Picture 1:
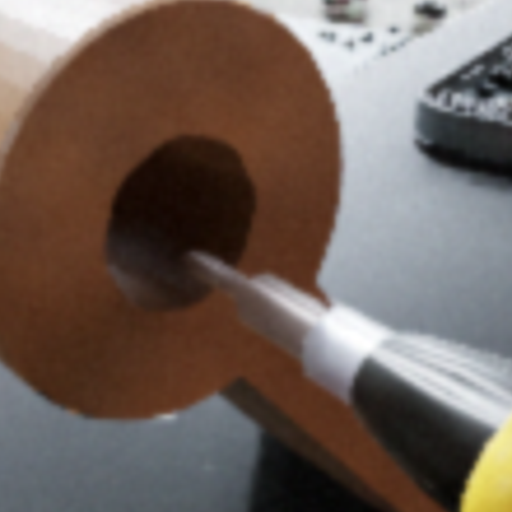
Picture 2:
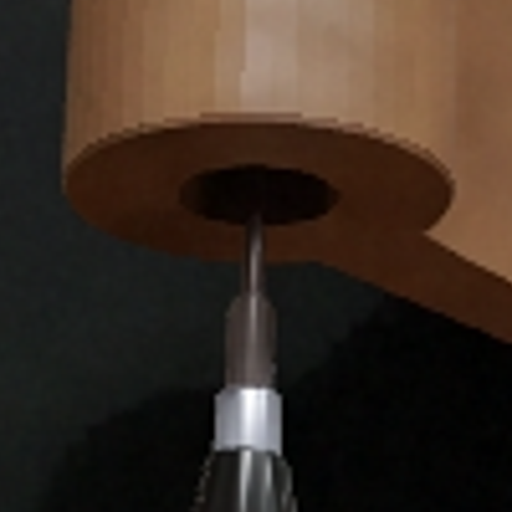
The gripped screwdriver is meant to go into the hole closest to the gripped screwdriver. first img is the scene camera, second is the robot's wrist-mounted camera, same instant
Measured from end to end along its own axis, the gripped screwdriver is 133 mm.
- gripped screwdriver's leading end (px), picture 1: (183, 254)
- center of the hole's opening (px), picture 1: (183, 226)
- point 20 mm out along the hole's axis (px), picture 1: (369, 328)
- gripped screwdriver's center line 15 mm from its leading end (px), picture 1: (313, 333)
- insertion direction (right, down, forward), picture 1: [-0.62, -0.44, 0.66]
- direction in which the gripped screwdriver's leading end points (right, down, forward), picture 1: [-0.61, -0.45, 0.65]
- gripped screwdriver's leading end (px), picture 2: (255, 207)
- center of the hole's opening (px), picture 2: (257, 196)
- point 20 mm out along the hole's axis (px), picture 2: (251, 424)
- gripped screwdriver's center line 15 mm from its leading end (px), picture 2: (249, 377)
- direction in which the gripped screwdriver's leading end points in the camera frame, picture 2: [0.06, -0.95, 0.31]
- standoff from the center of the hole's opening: 0.02 cm
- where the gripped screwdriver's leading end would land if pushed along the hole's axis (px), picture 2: (255, 206)
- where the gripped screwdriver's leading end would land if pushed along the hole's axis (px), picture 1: (182, 253)
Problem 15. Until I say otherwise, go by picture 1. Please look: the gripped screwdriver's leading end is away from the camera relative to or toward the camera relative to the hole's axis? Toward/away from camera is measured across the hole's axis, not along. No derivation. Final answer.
away
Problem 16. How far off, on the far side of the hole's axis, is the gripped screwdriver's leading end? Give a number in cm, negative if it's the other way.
+0.12
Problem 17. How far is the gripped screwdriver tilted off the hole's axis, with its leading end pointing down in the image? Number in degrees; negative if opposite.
-1
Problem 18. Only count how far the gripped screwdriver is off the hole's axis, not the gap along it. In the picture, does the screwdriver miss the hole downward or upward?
It misses downward in the picture.
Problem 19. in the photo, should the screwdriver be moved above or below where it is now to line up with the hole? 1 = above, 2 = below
1
